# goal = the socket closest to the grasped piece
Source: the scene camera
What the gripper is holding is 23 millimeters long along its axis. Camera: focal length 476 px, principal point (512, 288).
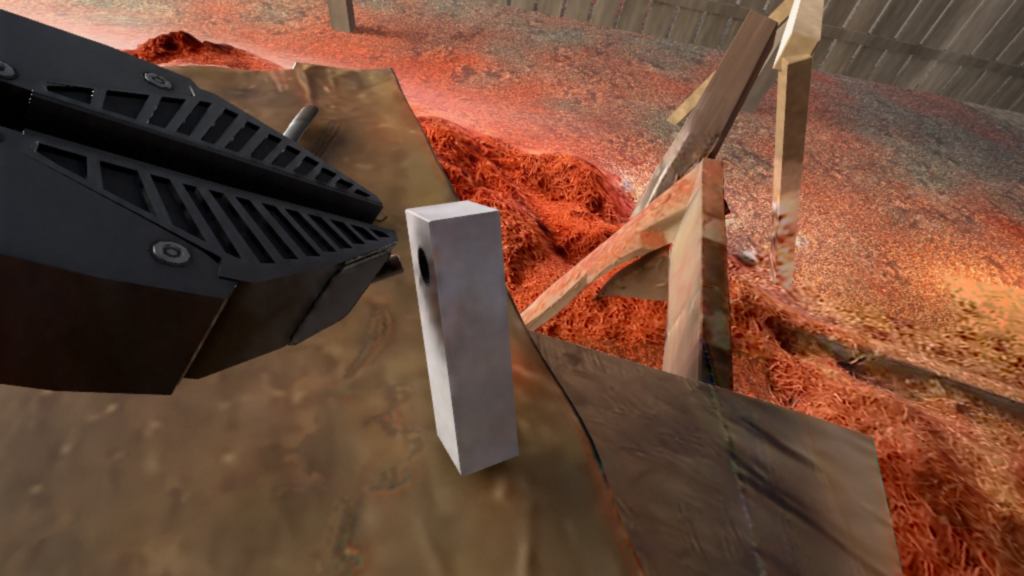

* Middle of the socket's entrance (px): (423, 266)
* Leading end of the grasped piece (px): (401, 263)
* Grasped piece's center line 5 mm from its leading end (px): (384, 269)
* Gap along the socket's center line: 4 mm
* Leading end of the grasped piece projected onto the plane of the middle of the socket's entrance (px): (415, 260)
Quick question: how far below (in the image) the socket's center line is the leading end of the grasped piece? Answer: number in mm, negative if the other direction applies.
-2
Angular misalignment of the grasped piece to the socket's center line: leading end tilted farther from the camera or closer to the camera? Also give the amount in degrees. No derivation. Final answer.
Closer, 12 degrees
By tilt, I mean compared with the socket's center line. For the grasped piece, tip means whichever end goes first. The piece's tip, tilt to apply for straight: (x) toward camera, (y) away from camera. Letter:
y
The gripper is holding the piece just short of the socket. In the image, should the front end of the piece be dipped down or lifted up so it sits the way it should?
down
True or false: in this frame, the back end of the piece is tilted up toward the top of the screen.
False
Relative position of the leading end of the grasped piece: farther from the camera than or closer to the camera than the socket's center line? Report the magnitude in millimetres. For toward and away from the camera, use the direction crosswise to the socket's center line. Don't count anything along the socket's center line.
Farther, 8 mm
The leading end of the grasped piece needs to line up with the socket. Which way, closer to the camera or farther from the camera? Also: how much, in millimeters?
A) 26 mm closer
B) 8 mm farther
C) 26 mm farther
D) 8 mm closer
D
